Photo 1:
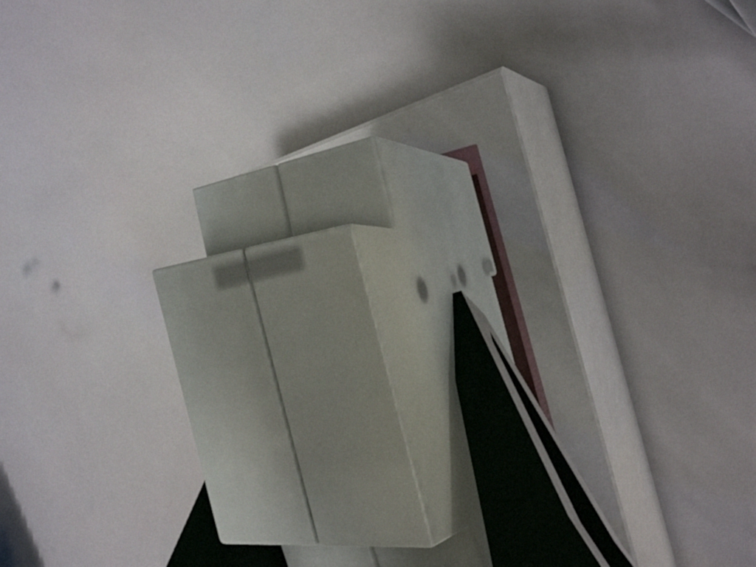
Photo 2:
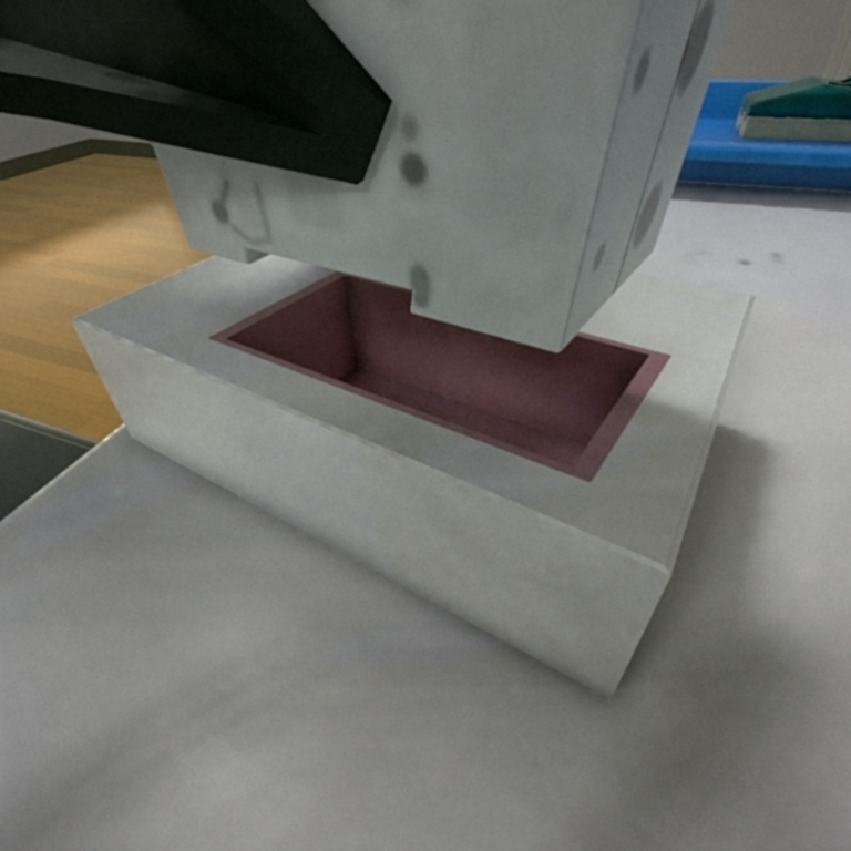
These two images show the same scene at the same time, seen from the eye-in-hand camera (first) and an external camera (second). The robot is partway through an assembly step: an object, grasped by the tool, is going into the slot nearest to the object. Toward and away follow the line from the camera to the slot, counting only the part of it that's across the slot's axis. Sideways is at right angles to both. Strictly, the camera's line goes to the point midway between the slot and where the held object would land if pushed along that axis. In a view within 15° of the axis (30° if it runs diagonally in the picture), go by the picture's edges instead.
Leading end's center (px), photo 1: (433, 348)
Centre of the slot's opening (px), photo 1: (441, 342)
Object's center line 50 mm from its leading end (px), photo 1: (291, 434)
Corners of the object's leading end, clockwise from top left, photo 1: (318, 199), (463, 149), (561, 513), (406, 524)
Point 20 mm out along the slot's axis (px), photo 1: (403, 363)
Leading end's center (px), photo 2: (408, 253)
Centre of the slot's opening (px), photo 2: (428, 346)
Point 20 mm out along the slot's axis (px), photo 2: (426, 250)
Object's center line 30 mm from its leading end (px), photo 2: (390, 20)
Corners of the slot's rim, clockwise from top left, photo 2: (225, 339), (338, 273), (649, 354), (586, 472)
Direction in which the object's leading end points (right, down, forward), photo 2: [0.05, 0.75, 0.66]
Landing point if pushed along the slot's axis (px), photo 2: (413, 370)
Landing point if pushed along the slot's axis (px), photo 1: (473, 326)
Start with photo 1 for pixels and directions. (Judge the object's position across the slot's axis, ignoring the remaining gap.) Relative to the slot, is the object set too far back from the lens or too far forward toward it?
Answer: Too far forward toward the lens, 9.0 mm.
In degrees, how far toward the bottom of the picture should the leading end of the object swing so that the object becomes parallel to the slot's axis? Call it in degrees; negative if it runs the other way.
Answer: +1
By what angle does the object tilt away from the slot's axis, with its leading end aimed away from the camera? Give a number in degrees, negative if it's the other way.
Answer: +1
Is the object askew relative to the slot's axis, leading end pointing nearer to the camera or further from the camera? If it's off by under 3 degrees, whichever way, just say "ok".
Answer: ok
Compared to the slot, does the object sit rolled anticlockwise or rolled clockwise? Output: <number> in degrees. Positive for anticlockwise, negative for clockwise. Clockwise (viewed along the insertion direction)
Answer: 0
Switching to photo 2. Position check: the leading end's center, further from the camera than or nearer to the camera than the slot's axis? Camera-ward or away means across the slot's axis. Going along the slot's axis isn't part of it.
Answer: Nearer
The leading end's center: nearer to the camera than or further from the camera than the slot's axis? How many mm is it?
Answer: Nearer, 8.4 mm
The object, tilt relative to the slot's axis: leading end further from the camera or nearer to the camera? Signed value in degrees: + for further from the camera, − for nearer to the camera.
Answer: +1
